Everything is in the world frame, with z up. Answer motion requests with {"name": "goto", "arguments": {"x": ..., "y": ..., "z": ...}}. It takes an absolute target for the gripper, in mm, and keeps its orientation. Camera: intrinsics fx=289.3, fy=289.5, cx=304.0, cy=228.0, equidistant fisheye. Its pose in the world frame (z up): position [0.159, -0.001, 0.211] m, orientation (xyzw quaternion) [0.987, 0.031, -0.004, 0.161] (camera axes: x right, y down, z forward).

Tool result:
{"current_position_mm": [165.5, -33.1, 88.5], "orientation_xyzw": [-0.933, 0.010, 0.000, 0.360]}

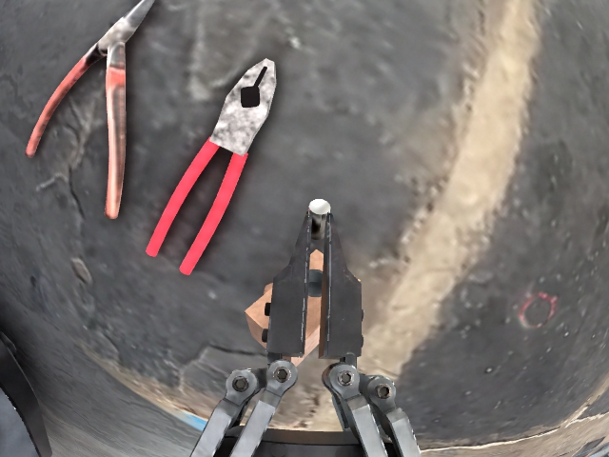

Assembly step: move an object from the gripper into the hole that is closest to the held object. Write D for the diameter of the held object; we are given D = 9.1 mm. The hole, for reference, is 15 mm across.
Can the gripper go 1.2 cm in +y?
{"name": "goto", "arguments": {"x": 165.5, "y": -21.1, "z": 88.5}}

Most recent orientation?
[-0.933, 0.010, 0.000, 0.360]
